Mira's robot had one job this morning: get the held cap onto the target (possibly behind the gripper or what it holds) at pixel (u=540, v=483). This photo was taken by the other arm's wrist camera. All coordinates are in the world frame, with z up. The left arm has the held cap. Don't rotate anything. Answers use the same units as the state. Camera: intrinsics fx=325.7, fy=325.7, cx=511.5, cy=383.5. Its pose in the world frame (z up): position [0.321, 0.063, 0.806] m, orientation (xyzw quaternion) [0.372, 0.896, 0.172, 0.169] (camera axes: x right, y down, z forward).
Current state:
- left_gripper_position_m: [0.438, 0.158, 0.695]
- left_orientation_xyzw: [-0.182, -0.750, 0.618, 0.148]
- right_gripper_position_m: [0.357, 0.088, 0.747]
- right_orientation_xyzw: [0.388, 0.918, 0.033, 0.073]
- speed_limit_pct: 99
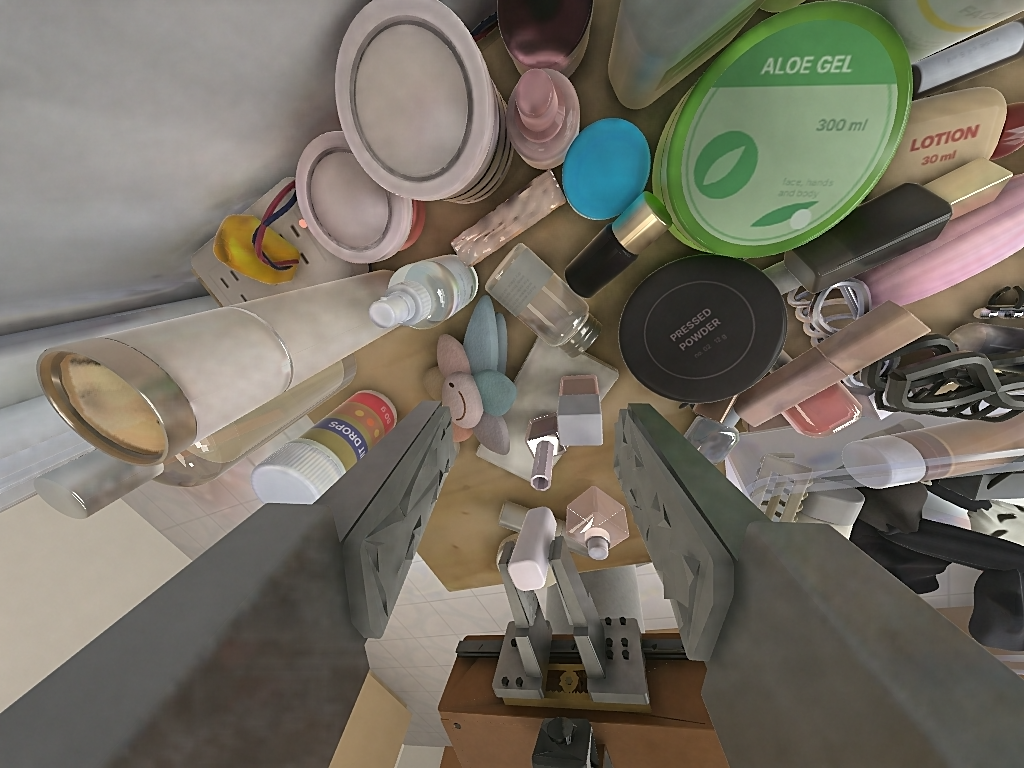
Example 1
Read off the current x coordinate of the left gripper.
0.438 m
